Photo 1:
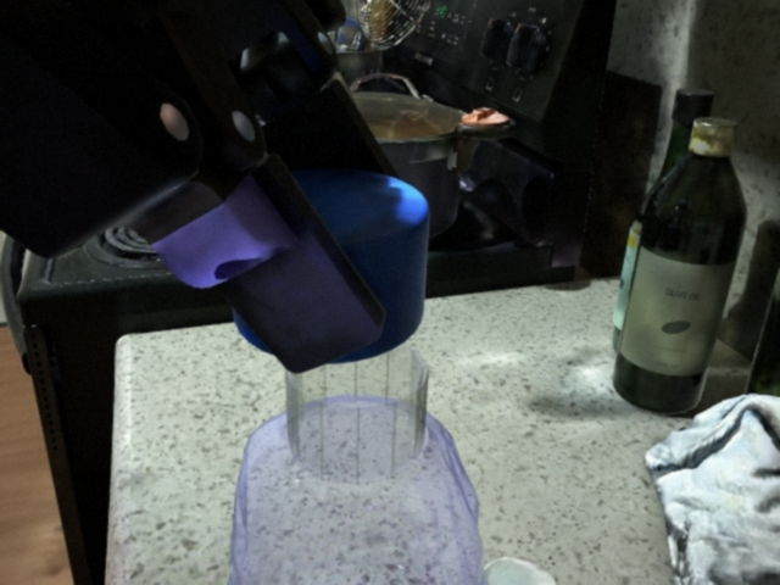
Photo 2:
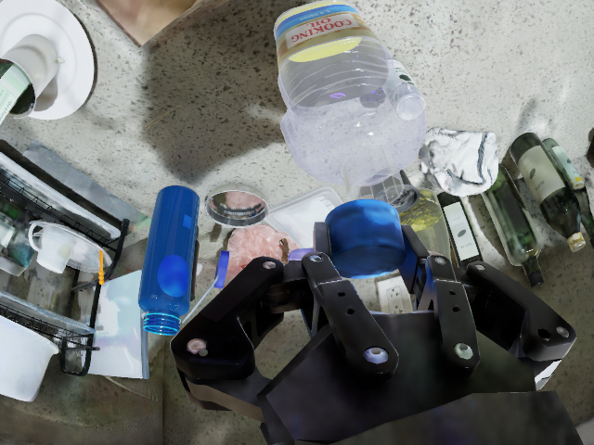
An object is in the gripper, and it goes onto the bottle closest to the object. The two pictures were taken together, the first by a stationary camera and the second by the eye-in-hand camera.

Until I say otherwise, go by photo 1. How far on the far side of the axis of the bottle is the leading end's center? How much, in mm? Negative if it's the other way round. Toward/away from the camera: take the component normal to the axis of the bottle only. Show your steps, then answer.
Photo 1: leading end at (329, 312), bottle at (357, 366)
Photo 2: leading end at (361, 220), bottle at (376, 192)
Let g be the gap along the axis, d the offset away from photo 1's camera, and s the offset to the right in photo 1
s ≈ -6.8 mm
In photo 1 it looks 11.9 mm out along the axis: 0.85 g + 0.52 d + 0.01 s = 11.9
In photo 2 it looks -11.8 mm across the axis (right is positive): 0.99 d - 0.16 s = -11.8
Solving: g = 22.0 mm, d = -13.0 mm
Answer: -13.0
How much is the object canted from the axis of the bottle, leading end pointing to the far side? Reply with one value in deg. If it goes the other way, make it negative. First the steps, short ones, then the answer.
If it were straight, the object would be seen about 63° from end-on
It's seen about 59° from end-on
Its back end leans 63 - 59 = 4° to the near side, so its leading end points to the far side
Answer: 4
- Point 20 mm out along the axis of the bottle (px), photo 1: (358, 295)
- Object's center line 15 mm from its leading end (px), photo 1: (328, 252)
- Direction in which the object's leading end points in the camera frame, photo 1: [-0.03, 0.87, 0.50]
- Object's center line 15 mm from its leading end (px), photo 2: (364, 244)
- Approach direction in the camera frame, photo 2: [-0.07, -0.84, 0.54]
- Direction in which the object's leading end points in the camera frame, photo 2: [0.01, -0.85, 0.53]
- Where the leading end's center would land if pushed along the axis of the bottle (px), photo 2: (354, 189)
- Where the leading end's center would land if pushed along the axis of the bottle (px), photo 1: (329, 396)
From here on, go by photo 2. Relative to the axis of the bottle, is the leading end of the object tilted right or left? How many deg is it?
Right, 4°
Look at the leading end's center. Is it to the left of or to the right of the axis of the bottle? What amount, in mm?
Left, 12.2 mm
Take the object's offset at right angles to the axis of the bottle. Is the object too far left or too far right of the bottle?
left
